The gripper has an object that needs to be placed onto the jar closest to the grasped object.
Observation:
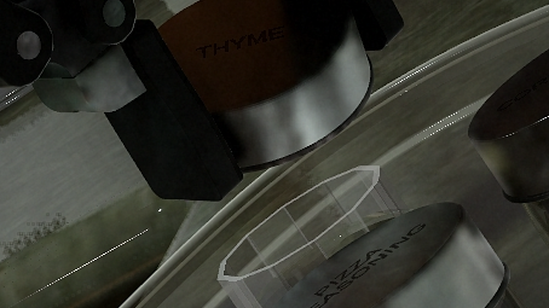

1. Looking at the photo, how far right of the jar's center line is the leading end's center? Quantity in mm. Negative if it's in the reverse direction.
7.0
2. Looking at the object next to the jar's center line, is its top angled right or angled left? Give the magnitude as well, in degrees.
right, 13 deg
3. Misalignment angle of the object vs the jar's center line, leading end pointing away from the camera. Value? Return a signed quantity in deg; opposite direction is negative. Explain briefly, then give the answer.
If it were straight, the object would be seen about 78° from end-on
It's seen about 57° from end-on
Its top leans 78 - 57 = 21° towards the camera, so its leading end points away from the camera
Answer: 21
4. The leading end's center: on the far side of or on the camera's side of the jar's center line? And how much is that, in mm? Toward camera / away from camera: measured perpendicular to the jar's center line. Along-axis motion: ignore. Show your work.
Leading end at (261, 104), jar at (298, 222)
Gap along the axis ≈ 22.5 mm
Pushed straight on, it lands at (326, 198)
Its miss has a component of 3.8 px away from the camera
Scale that way ≈ 1.24 px/mm
Offset = 3.8 / 1.24 = 3.1 mm
Answer: far side, 3.1 mm
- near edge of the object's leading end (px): (290, 162)
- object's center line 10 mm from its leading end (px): (246, 61)
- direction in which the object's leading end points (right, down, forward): [0.30, 0.77, 0.56]
